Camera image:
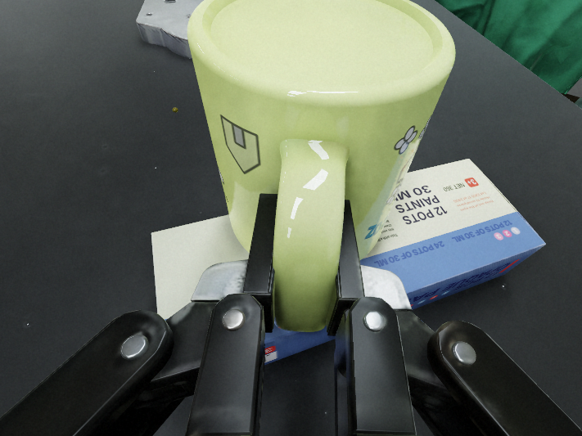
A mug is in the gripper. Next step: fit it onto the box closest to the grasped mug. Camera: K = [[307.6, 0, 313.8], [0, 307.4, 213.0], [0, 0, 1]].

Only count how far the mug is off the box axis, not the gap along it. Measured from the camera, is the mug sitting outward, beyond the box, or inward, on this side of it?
Outward
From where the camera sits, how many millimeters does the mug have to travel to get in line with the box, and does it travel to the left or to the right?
31.2 mm, to the right
